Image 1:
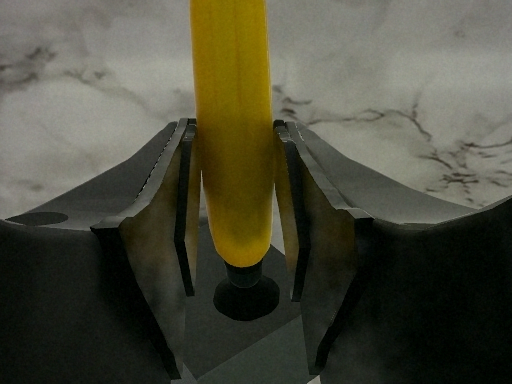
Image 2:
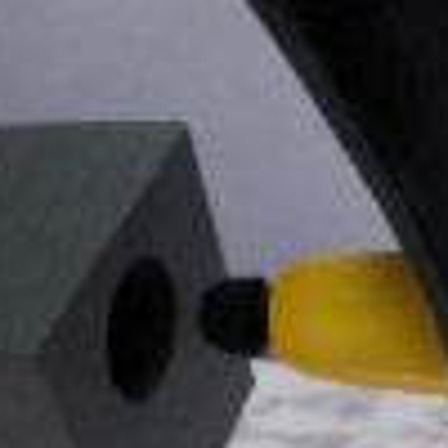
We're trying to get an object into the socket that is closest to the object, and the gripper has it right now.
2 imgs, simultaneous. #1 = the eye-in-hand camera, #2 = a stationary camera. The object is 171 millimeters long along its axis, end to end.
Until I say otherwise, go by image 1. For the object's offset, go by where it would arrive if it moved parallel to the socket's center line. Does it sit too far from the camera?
No.
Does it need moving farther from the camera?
Yes.
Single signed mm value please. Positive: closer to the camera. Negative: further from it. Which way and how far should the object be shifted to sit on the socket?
-3
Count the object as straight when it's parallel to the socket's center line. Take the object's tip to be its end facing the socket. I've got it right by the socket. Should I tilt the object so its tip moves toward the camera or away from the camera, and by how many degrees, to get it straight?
Tip toward the camera, 5°
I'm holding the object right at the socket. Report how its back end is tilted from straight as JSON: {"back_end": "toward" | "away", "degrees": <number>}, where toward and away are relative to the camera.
{"back_end": "toward", "degrees": 5}
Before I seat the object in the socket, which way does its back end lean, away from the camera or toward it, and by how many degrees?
Toward the camera, by 5 degrees.
